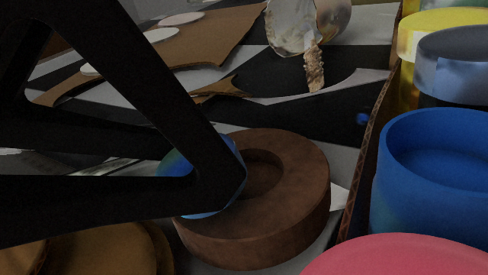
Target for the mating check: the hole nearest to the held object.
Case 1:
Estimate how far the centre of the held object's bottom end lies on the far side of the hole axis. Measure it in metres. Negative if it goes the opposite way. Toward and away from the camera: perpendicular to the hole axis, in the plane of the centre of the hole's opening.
-0.0068

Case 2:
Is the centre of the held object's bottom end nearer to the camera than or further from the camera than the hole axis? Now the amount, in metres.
nearer, 0.0068 m

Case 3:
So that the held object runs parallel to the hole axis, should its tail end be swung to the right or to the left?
right

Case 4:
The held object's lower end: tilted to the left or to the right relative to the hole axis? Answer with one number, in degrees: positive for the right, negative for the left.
9

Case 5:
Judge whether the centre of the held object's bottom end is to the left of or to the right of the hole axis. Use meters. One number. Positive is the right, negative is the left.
-0.0137

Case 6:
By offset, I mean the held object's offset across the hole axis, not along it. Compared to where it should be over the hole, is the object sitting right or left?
left

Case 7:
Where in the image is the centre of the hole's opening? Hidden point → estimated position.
(244, 171)

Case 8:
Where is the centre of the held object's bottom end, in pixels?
(208, 184)

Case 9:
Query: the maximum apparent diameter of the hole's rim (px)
78 px

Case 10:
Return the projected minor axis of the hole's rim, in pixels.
50 px

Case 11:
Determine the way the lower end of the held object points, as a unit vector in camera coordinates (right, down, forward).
[0.34, 0.76, 0.56]

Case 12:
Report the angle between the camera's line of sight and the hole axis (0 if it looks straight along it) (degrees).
51°

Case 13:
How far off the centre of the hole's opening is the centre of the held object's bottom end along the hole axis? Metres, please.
0.0046 m

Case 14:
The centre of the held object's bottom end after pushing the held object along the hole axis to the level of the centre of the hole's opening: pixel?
(211, 194)
